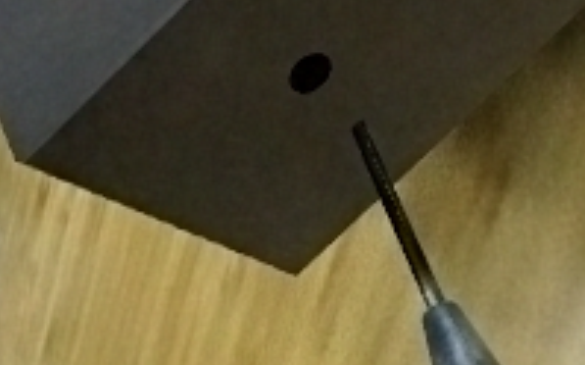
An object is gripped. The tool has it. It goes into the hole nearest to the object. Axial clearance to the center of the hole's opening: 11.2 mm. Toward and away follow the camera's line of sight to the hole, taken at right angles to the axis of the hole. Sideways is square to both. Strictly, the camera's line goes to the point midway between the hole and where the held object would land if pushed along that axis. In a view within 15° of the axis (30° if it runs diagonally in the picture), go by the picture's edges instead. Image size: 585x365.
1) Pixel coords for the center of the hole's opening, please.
(310, 73)
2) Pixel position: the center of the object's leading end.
(356, 125)
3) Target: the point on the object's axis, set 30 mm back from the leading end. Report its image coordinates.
(460, 358)
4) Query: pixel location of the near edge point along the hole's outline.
(299, 60)
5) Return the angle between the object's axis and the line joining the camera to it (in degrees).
51°
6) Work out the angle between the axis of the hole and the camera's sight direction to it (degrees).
47°
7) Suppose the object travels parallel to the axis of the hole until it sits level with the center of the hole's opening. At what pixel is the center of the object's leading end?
(310, 70)
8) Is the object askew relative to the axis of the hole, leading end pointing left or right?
right
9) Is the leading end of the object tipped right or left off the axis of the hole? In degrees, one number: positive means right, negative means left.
13
